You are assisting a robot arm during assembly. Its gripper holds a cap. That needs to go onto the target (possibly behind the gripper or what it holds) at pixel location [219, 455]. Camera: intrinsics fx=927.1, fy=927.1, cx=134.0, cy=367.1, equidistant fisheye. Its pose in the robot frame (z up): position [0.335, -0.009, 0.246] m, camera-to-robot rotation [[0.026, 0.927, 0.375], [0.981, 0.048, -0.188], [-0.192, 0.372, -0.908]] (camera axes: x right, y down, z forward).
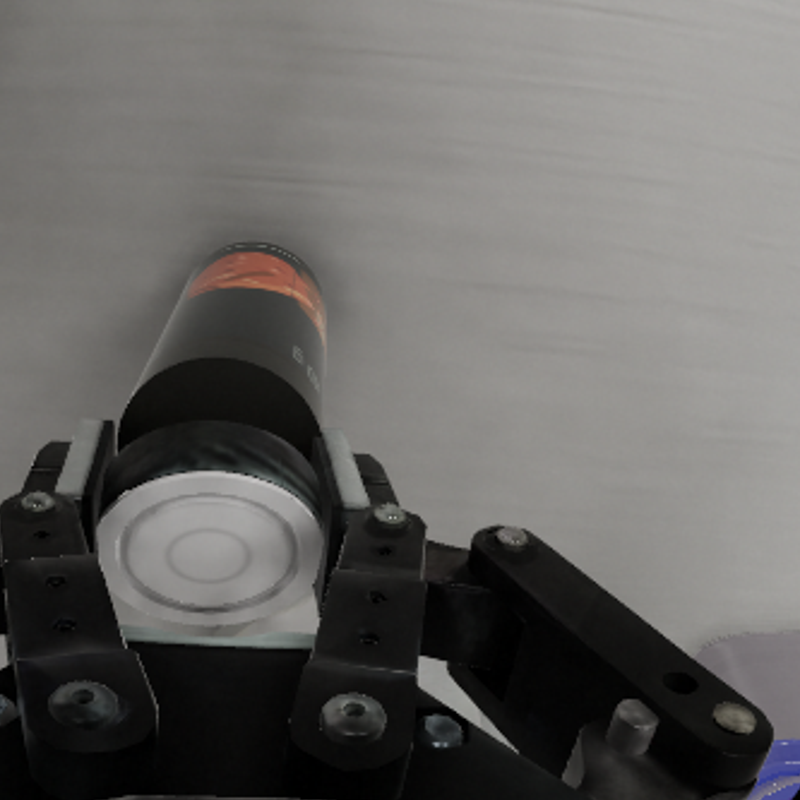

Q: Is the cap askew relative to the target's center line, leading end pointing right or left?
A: Left
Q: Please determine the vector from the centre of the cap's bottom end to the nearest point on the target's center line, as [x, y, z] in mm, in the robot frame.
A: [-3.6, 0.4, 0.0]
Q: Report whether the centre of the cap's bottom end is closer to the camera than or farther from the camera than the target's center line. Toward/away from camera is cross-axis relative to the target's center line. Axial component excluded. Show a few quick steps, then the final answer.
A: Leading end at (209, 503), target at (219, 455)
Gap along the axis ≈ 12.2 mm
Pushed straight on, it lands at (217, 471)
Its miss has a component of 16.4 px farther from the camera
Scale that way ≈ 4.58 px/mm
Offset = 16.4 / 4.58 = 3.6 mm
Answer: Farther
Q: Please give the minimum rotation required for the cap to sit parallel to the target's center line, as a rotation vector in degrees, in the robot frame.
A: [6, -16, 0]
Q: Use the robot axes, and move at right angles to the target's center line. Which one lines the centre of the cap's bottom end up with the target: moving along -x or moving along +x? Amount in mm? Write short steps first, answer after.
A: Move right ≈ -0.3 mm, along [0.19, 0.98, 0.00]
Move farther from the camera ≈ -3.6 mm, along [0.98, -0.19, 0.00]
x: -0.3 × 0.19 + -3.6 × 0.98 = -3.6 mm
Answer: -x, 3.6 mm
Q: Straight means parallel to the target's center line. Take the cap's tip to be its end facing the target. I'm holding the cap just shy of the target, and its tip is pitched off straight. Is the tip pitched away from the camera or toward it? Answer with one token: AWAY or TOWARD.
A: TOWARD
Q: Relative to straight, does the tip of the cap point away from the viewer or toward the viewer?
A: toward
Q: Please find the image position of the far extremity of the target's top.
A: (198, 541)
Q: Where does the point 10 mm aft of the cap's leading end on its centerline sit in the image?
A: (208, 545)
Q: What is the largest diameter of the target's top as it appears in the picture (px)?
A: 210 px
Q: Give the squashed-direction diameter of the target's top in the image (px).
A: 185 px
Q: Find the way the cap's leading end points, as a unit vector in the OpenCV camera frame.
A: [0.07, -0.62, 0.78]
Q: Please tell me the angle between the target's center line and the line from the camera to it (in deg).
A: 28°
